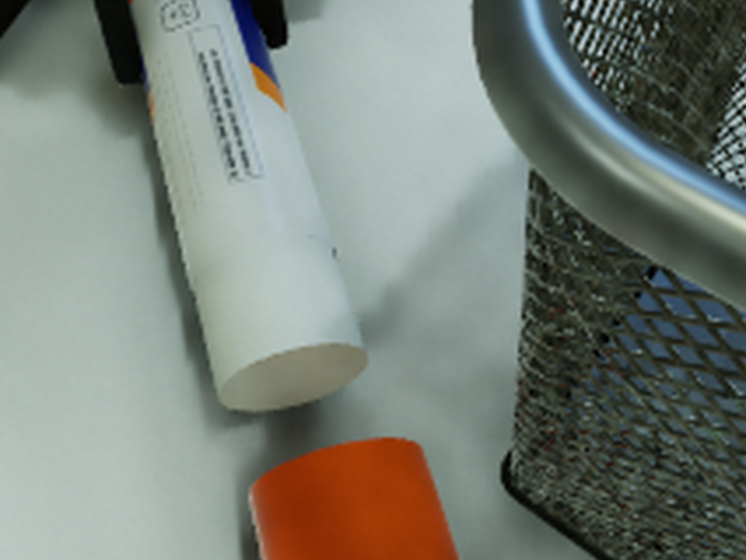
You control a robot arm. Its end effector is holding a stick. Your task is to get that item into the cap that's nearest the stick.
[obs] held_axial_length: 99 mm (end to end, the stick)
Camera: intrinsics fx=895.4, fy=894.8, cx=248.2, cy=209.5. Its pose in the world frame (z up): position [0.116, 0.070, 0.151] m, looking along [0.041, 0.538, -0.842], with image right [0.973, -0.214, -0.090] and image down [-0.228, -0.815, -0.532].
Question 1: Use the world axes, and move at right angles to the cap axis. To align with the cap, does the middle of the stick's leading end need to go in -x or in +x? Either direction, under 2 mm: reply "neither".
+x
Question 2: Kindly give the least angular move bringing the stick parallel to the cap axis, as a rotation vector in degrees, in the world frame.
[-1, 0, -1]
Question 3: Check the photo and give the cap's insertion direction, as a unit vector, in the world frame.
[0.00, -1.00, 0.00]
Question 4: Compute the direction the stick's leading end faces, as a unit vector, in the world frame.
[0.02, -1.00, -0.02]
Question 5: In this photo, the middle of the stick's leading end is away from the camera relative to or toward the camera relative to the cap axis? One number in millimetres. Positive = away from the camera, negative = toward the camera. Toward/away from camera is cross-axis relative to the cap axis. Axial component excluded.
-1.8
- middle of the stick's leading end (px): (293, 379)
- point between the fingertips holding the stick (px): (199, 50)
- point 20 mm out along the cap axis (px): (303, 354)
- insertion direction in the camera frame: [0.21, 0.81, -0.54]
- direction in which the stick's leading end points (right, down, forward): [0.23, 0.82, -0.52]
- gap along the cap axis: 15.6 mm
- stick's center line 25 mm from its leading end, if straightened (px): (259, 248)
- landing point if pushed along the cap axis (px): (318, 474)
